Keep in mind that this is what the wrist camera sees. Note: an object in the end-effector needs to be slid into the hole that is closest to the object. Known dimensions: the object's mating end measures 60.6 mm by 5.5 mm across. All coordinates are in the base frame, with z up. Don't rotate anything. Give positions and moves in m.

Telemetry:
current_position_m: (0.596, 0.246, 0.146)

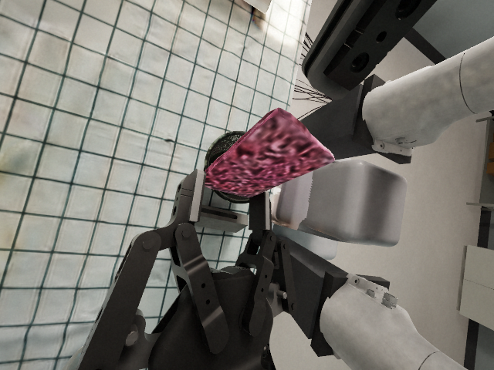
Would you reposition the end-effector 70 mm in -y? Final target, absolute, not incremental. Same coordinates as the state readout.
(0.596, 0.176, 0.146)
